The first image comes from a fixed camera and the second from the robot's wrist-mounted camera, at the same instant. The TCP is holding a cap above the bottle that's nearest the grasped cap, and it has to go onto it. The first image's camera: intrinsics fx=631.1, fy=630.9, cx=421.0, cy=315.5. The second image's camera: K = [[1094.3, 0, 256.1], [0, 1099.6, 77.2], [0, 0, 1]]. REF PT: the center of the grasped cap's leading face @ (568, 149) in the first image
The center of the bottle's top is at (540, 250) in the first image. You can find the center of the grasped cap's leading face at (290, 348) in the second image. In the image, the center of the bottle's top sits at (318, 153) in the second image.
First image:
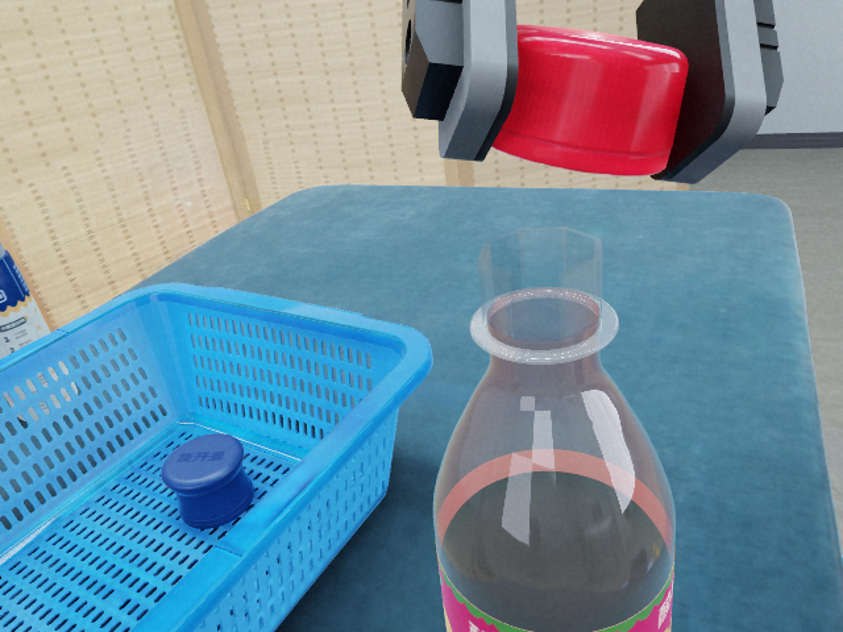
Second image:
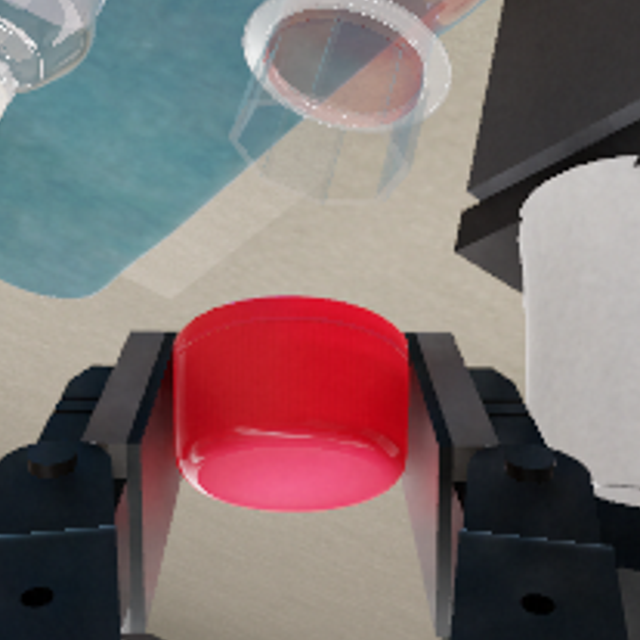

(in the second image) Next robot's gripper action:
Swing the cap's tail end 14.6° left, pivoting on its leading end. Move the cap 3.9 mm left and 12.5 mm closer to the camera. Then guide it straight on.
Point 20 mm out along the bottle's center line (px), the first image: (536, 153)
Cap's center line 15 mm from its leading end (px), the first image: (591, 55)
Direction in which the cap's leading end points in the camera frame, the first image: [-0.13, 0.88, 0.46]
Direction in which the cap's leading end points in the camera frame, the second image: [0.02, -0.78, 0.63]
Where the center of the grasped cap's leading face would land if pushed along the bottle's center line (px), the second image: (330, 207)
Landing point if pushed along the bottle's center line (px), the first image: (570, 274)
